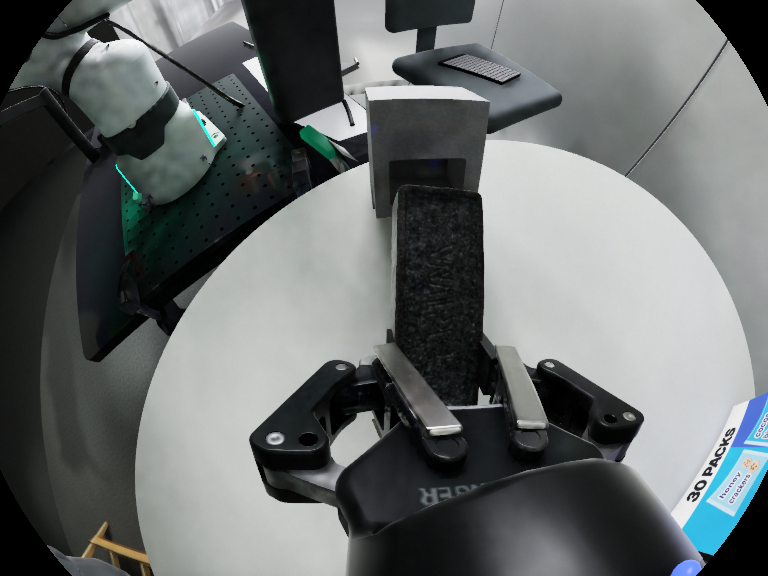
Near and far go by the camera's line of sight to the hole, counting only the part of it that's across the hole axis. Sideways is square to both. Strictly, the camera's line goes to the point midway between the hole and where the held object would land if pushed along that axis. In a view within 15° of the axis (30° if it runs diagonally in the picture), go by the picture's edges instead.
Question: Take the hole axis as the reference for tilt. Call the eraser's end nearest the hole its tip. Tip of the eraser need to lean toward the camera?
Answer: No
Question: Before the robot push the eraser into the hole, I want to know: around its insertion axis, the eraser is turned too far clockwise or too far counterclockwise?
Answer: Too far clockwise
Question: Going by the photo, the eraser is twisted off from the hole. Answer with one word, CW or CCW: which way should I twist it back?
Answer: CCW
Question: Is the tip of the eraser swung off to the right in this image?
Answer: Yes.
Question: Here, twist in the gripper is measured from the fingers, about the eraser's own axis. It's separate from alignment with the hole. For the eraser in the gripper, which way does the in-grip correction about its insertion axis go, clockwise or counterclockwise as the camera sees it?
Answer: counterclockwise
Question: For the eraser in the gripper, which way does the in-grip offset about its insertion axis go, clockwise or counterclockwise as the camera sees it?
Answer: clockwise
